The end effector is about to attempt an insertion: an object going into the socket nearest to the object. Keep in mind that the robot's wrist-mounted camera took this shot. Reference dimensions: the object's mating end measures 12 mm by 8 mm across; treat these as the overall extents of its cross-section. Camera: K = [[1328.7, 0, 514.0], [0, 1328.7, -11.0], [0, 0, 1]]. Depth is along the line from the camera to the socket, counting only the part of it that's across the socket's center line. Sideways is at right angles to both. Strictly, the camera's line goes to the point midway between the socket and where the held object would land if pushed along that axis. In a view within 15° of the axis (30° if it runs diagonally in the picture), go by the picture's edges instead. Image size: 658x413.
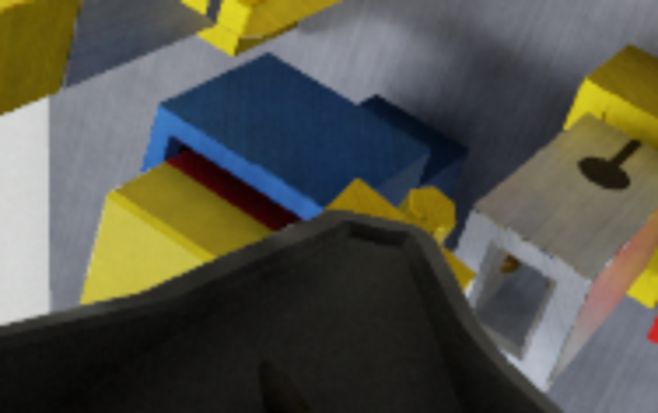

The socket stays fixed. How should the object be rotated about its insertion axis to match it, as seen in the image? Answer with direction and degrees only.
counterclockwise 14 degrees
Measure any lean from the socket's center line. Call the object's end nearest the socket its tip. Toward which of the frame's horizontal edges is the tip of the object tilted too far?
Toward the top edge
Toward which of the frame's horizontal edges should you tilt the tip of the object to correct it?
Toward the bottom edge
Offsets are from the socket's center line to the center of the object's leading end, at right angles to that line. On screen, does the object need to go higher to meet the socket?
No
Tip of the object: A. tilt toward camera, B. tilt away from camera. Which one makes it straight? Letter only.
A
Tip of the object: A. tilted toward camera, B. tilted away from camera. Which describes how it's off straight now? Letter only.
B
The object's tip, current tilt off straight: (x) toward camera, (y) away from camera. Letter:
y
